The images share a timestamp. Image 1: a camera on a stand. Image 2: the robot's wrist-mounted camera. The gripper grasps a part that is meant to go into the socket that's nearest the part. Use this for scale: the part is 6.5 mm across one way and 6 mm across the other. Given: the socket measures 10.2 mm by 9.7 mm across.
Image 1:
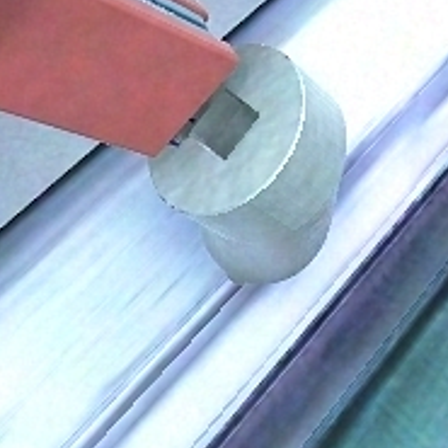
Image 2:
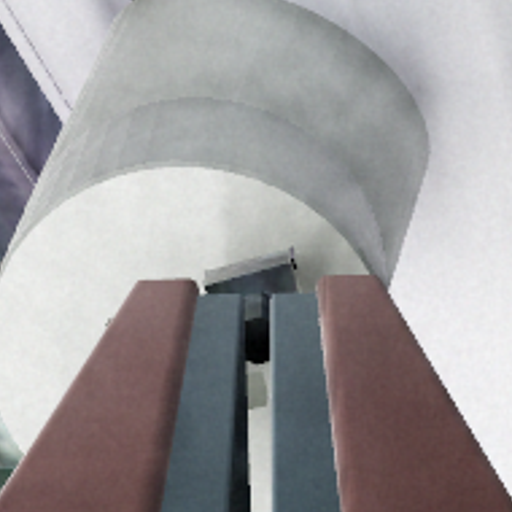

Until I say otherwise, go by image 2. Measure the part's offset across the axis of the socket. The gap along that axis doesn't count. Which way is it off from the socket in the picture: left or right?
Right
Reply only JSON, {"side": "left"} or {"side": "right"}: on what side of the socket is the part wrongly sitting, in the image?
{"side": "right"}
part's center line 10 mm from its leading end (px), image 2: (258, 338)
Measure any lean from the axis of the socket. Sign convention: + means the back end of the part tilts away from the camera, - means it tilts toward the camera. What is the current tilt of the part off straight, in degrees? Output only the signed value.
-6
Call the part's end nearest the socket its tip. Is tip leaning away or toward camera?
away
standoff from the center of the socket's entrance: 1.9 mm
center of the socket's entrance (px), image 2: (188, 362)
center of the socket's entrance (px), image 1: (224, 124)
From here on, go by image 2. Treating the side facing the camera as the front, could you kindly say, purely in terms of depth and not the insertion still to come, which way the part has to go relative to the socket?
Toward the back
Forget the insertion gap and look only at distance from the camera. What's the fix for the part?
Move it away from the camera.
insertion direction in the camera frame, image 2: [0.02, -0.51, 0.86]
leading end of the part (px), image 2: (259, 293)
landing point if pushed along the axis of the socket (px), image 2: (259, 283)
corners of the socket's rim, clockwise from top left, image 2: (103, 319), (238, 287), (271, 404), (141, 433)
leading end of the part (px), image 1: (176, 125)
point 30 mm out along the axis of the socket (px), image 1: (114, 45)
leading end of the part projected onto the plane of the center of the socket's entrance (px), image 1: (183, 129)
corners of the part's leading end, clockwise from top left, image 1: (175, 103), (196, 119), (177, 147), (157, 130)
